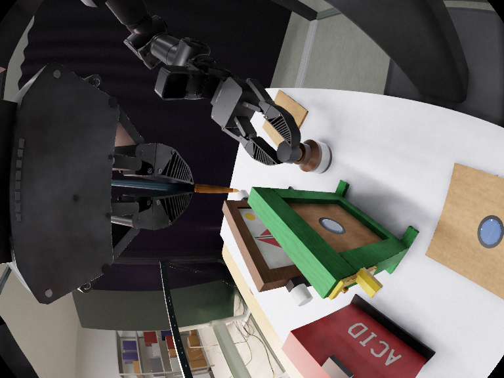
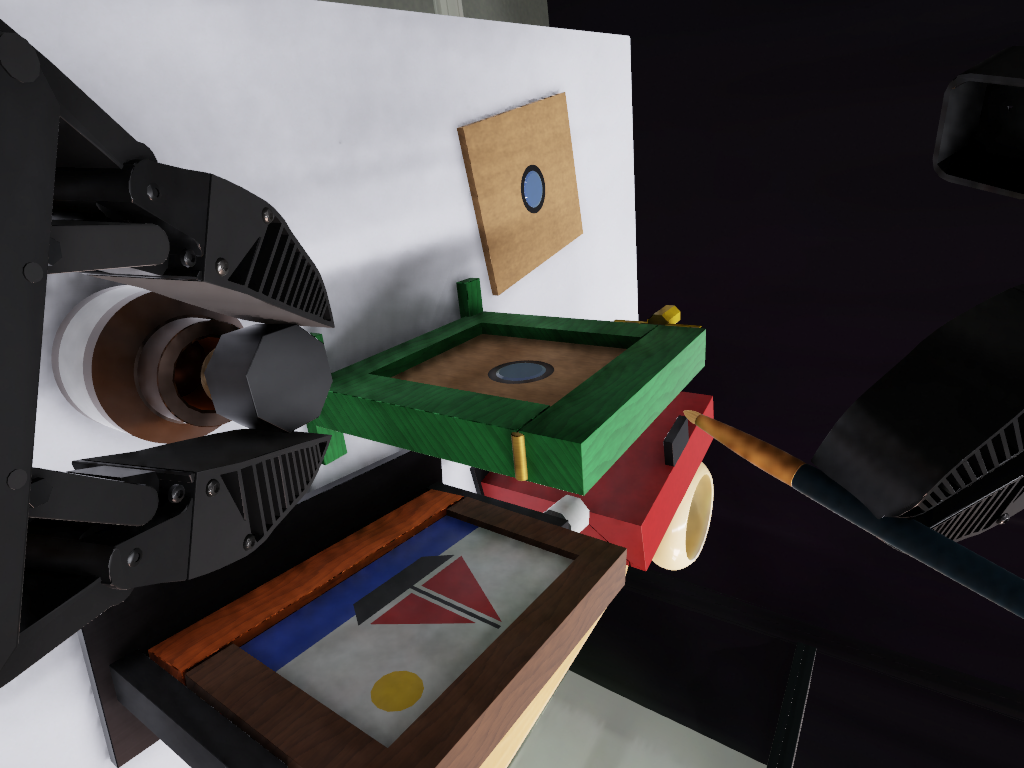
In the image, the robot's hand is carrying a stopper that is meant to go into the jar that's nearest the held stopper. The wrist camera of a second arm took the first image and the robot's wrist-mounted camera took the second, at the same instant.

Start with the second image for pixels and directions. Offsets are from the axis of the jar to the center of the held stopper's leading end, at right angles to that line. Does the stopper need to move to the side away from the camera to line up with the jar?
No
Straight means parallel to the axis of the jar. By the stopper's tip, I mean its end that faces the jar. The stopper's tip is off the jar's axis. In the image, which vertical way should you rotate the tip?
Up
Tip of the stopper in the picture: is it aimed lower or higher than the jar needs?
lower
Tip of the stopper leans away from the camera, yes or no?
No
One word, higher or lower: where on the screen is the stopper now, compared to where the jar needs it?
higher
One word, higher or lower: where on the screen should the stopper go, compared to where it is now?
lower
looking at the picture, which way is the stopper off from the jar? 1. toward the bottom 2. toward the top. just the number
2
